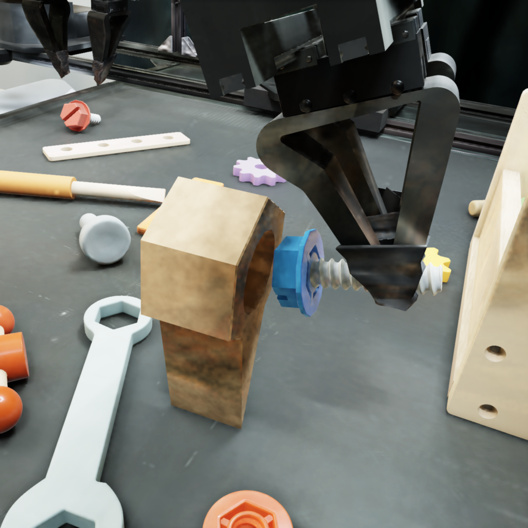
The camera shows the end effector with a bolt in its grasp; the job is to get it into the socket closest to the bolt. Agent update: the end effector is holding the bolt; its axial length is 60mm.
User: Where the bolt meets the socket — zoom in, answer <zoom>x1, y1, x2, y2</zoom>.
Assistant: <zoom>200, 120, 510, 430</zoom>
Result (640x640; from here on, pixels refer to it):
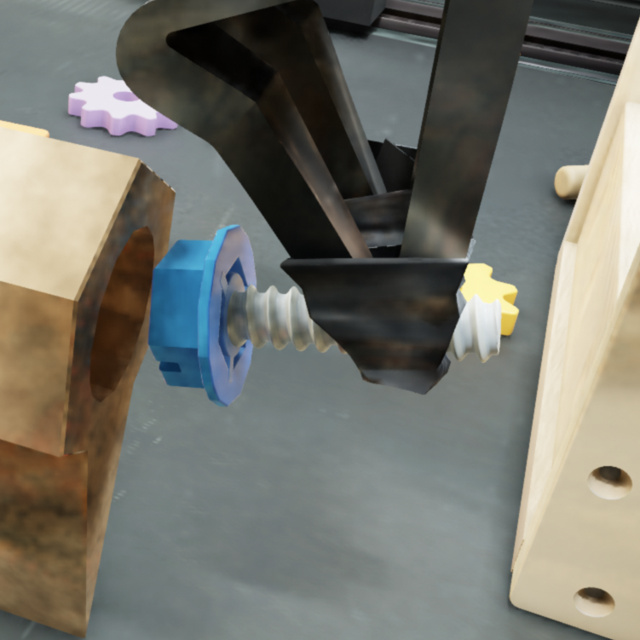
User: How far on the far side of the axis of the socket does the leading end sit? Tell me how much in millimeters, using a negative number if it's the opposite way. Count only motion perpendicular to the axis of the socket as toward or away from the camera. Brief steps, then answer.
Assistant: Leading end at [169, 312], socket at [123, 314]
Gap along the axis ≈ 9.1 mm
Pushed straight in, it lands at [125, 300]
Its miss has a component of 1.9 px towards the camera
Scale that way ≈ 1.29 px/mm
Offset = 1.9 / 1.29 = 1.5 mm
=> -1.5
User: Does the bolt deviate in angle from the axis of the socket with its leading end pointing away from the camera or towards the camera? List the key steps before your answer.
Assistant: If it were straight, the bolt would be seen about 78° from end-on
It's seen about 71° from end-on
Its tail end leans 78 - 71 = 7° towards the camera, so its leading end points away from the camera
=> away
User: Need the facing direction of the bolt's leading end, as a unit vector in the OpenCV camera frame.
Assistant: [-0.93, -0.05, 0.35]
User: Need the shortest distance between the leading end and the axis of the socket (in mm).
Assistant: 3.0 mm
